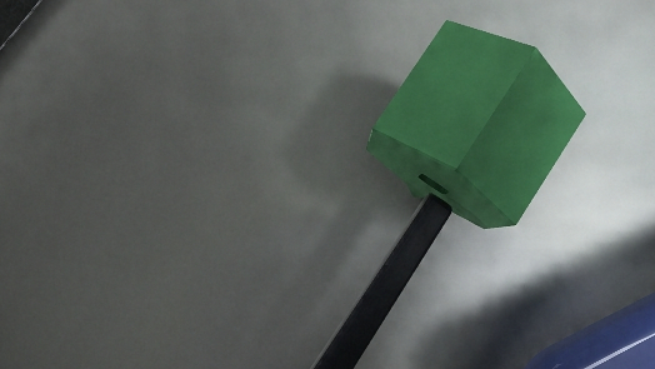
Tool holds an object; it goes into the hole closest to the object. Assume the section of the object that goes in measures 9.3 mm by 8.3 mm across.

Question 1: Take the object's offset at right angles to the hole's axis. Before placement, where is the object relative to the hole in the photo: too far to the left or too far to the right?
It's too far to the right.

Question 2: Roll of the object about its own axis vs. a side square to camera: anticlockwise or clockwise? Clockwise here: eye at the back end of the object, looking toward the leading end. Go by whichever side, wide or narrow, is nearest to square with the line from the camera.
clockwise

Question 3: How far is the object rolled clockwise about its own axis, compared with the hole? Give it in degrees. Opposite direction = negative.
6
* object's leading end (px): (441, 199)
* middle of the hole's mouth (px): (433, 184)
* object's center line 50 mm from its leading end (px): (351, 336)
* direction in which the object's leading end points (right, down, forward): [0.55, -0.83, 0.06]
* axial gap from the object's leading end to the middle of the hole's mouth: 2.2 mm
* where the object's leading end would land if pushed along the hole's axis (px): (445, 193)
